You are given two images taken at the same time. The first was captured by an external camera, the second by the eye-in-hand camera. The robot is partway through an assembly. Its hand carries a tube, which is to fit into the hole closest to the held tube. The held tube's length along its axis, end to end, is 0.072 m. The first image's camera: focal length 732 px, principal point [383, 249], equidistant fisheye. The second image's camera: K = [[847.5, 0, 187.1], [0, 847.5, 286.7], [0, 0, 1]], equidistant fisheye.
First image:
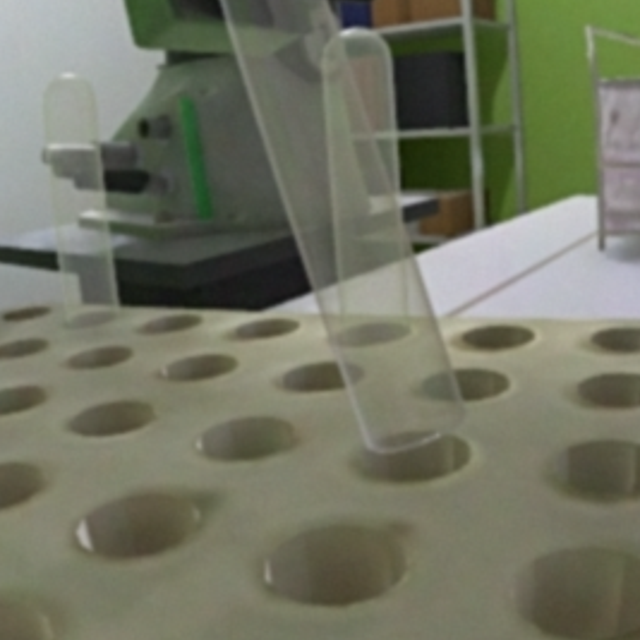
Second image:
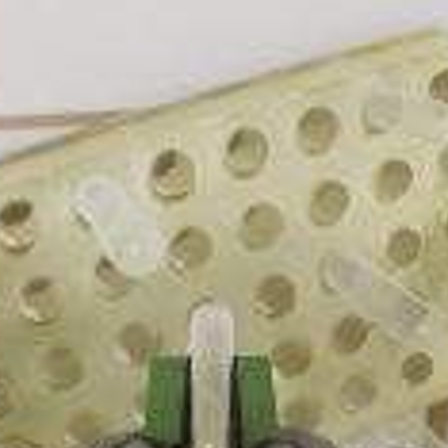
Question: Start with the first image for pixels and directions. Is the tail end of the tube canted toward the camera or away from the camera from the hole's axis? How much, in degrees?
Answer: away, 10°
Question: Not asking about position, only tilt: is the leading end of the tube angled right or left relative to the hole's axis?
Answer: right
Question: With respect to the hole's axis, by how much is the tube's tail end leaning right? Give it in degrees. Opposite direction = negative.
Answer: -15
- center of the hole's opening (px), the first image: [416, 454]
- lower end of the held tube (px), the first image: [417, 432]
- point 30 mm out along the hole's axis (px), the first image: [399, 177]
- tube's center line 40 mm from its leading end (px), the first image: [299, 80]
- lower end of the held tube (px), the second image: [211, 321]
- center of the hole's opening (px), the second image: [207, 318]
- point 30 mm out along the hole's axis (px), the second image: [244, 362]
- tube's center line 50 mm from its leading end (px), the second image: [210, 407]
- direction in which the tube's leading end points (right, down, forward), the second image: [0.03, -0.34, 0.94]
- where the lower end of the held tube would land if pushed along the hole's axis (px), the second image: [208, 318]
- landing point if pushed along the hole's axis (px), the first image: [418, 454]
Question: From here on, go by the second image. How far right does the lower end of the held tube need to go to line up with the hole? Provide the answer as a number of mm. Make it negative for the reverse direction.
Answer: -0.3
